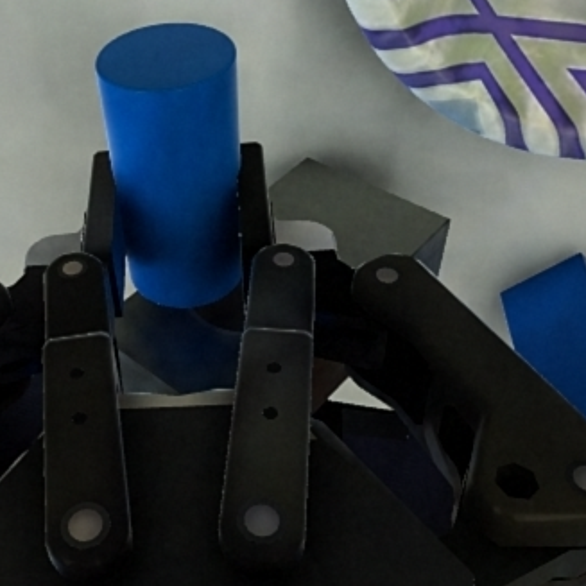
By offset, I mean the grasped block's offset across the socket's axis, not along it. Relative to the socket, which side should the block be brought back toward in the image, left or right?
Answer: Right
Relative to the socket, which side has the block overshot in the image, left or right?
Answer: Left
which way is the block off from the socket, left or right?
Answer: left
